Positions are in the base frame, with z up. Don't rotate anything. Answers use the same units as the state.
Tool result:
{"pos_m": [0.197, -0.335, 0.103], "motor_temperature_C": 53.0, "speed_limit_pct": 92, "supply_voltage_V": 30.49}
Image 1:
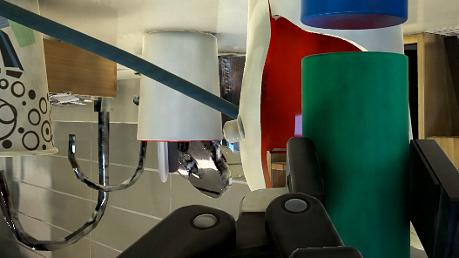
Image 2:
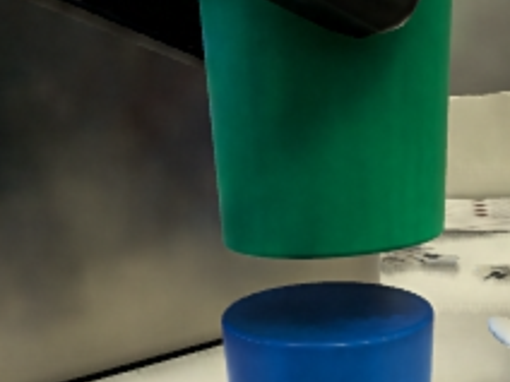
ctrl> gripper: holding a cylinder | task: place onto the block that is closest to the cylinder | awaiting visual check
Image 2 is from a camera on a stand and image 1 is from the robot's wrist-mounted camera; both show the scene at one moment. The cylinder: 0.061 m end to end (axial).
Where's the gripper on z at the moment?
0.103
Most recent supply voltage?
30.49 V
